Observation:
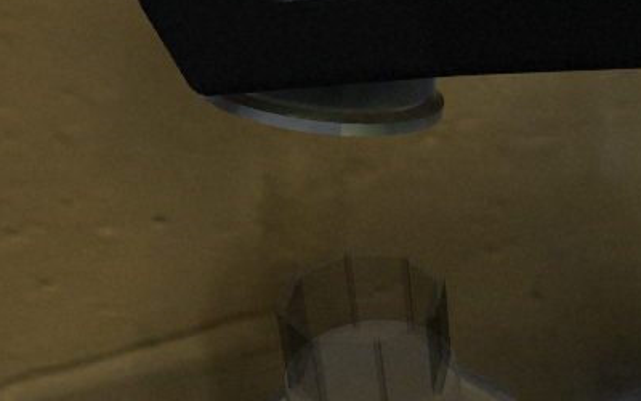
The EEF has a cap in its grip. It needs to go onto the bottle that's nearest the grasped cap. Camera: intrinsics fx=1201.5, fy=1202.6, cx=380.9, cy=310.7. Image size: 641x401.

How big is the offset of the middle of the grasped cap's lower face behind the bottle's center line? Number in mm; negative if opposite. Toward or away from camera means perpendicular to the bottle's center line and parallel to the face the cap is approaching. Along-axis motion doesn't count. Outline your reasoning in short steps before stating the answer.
Leading end at (319,95), bottle at (360,294)
Gap along the axis ≈ 33.6 mm
Pushed straight on, it lands at (347,306)
Its miss has a component of 10.1 px toward the viewer
Scale that way ≈ 3.77 px/mm
Offset = 10.1 / 3.77 = 2.7 mm
=> -2.7
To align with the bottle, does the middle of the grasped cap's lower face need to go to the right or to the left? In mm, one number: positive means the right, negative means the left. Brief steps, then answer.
Leading end at (319,95), bottle at (360,294)
Gap along the axis ≈ 33.6 mm
Pushed straight on, it lands at (347,306)
Its miss has a component of 14.4 px to the left
Scale that way ≈ 6.78 px/mm
Offset = 14.4 / 6.78 = 2.1 mm
=> 2.1
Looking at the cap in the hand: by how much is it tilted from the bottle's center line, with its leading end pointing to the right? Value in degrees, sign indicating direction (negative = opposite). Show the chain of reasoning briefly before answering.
Leading end at (319,95)
10 mm back along its center line: (327,18)
If it were straight, that would be at (309,22)
The difference has a component of 18.7 px to the right
At about 7.9 px/mm, that's 18.7 / 7.9 = 2.4 mm
Its top leans asin(2.4 / 10) = 14° that way, so its leading end points to the left
=> -14
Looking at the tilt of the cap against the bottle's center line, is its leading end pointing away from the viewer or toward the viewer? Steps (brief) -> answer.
If it were straight, the cap would be seen about 66° from end-on
It's seen about 74° from end-on
Its top leans 74 - 66 = 8° away from the viewer, so its leading end points toward the viewer
=> Toward
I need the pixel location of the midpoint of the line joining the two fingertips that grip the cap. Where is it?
(218,19)
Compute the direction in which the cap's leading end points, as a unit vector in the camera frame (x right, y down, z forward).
[-0.13, 0.89, 0.43]
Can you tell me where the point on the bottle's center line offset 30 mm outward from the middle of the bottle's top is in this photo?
(337,109)
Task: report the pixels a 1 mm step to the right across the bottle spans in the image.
6.7
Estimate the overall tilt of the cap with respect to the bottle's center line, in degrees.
16
